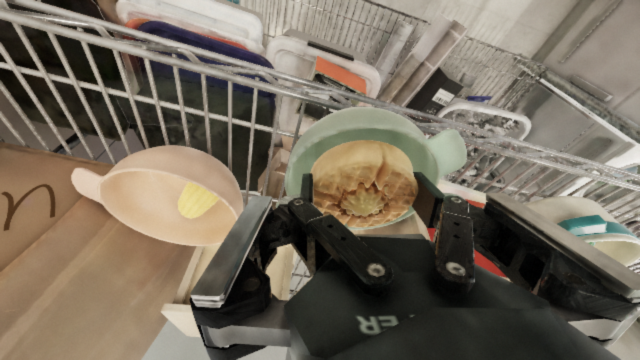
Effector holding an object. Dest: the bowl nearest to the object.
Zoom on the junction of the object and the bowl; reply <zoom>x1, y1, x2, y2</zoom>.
<zoom>200, 0, 530, 330</zoom>
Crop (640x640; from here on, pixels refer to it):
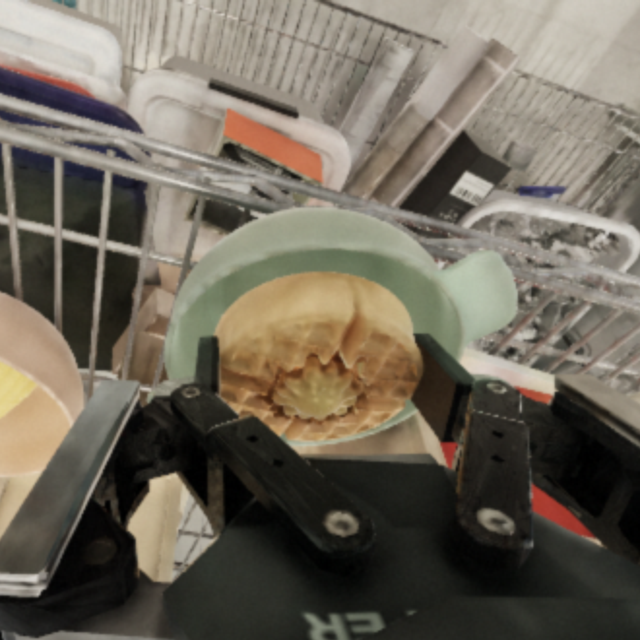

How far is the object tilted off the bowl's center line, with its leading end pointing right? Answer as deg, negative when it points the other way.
0

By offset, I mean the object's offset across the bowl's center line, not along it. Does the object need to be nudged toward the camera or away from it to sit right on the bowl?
Away from it

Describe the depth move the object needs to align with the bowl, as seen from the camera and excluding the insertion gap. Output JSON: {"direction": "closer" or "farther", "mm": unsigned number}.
{"direction": "farther", "mm": 16}
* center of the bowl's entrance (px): (309, 367)
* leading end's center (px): (309, 344)
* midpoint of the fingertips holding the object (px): (308, 350)
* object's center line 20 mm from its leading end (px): (315, 385)
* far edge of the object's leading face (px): (316, 399)
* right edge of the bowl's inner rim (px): (458, 349)
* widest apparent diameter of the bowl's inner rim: 290 px
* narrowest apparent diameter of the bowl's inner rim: 189 px
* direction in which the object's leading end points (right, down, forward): [0.02, -0.74, 0.68]
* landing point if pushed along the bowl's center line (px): (309, 340)
